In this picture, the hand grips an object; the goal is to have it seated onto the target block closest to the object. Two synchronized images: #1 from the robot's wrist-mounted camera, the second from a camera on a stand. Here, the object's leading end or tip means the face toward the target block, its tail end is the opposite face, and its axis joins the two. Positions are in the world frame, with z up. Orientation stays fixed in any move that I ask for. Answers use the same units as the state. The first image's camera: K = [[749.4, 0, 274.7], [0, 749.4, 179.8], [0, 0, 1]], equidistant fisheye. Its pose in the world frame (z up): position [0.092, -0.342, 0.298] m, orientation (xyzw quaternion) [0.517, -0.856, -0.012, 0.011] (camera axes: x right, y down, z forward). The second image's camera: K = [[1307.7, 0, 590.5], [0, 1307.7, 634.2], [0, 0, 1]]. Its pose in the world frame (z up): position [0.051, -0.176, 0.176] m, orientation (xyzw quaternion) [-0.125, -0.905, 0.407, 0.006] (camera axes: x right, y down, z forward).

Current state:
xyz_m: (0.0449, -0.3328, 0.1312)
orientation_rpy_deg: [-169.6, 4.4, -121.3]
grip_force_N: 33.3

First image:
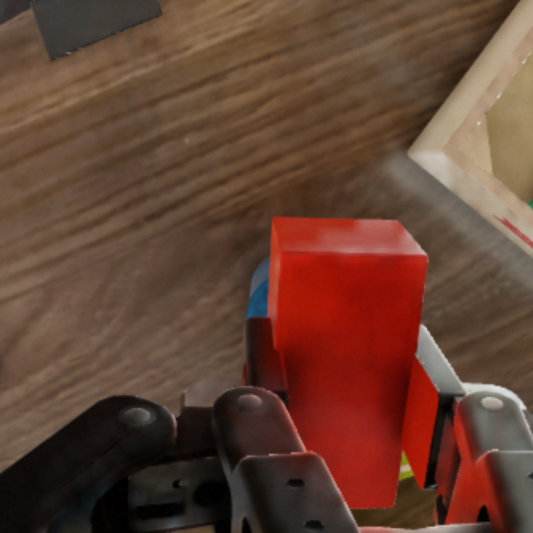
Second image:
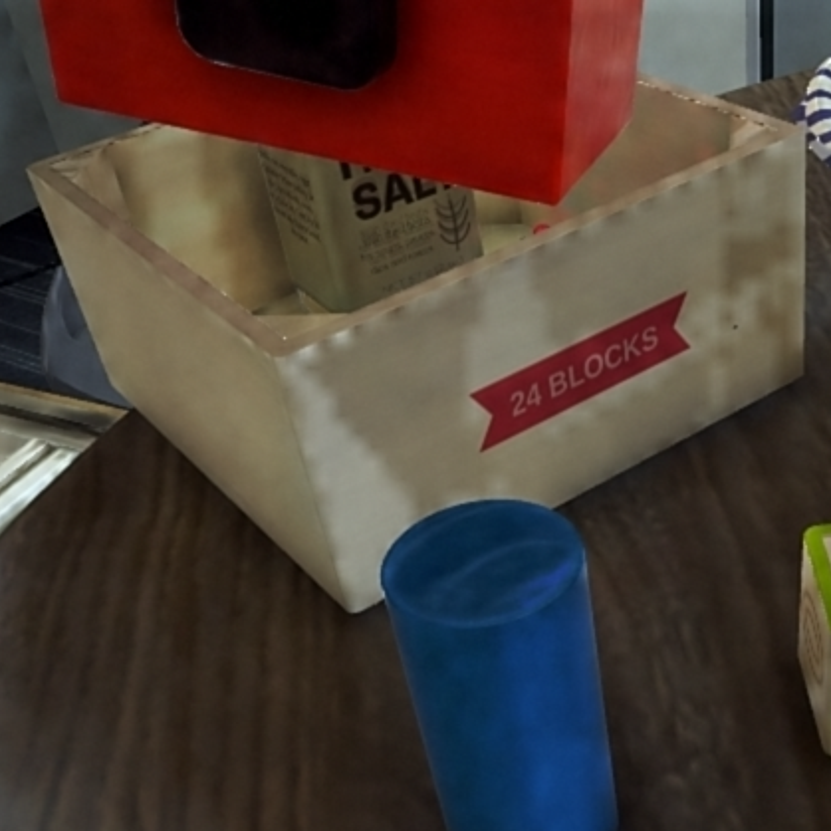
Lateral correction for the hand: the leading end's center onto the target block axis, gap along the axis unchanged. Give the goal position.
(0.0405, -0.3231, 0.1312)
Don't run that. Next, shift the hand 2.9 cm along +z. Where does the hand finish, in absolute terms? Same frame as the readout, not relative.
(0.0449, -0.3328, 0.1602)
